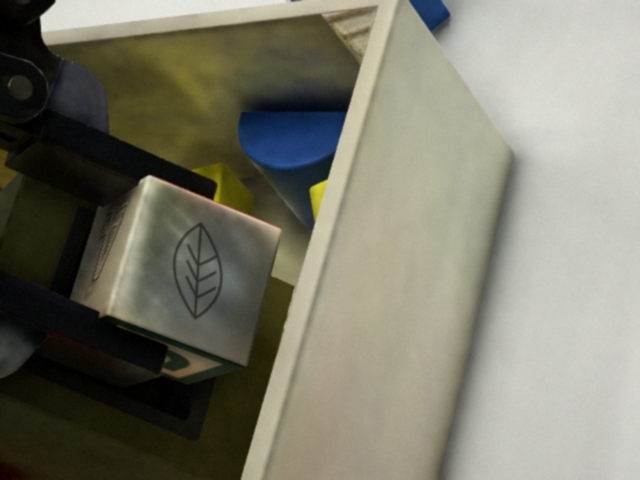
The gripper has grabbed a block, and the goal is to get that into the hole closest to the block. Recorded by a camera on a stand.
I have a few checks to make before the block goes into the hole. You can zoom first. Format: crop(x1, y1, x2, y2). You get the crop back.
crop(0, 80, 390, 470)
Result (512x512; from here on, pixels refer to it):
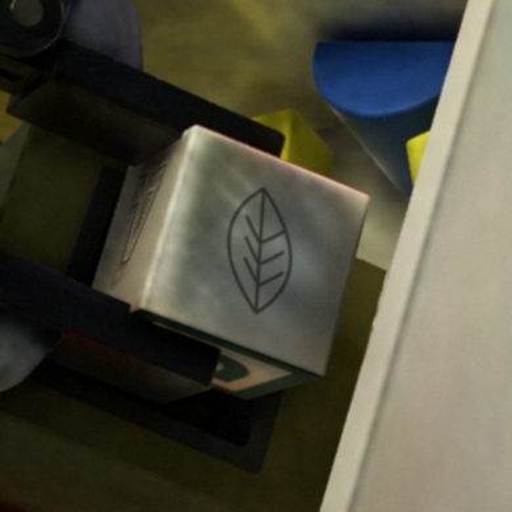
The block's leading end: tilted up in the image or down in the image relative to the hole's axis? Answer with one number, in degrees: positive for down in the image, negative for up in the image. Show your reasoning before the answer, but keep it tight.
Leading end at (187,282)
20 mm back along its center line: (237,261)
If it were straight, that would be at (239,242)
The difference has a component of 19.3 px down in the image
At about 6.23 px/mm, that's 19.3 / 6.23 = 3.1 mm
Its back end leans asin(3.1 / 20) = 9° that way, so its leading end points up in the image
Final answer: -9
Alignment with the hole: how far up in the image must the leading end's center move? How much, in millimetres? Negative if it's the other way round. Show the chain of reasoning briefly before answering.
Leading end at (187,282), hole at (180,318)
Gap along the axis ≈ 6.6 mm
Pushed straight in, it lands at (170,295)
Its miss has a component of 21.3 px up in the image
Scale that way ≈ 5.92 px/mm
Offset = 21.3 / 5.92 = 3.6 mm
Final answer: -3.6
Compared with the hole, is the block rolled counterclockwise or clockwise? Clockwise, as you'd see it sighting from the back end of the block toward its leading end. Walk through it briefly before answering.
Across its leading end, its midline runs from (161,370) to (211,196)
Matched to the hole, that would run from (156,368) to (217,199)
So it's rolled about 4° counterclockwise
Final answer: counterclockwise
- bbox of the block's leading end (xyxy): [74, 163, 293, 401]
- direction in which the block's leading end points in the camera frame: [-0.46, 0.19, 0.87]
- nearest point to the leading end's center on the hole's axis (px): (196,306)
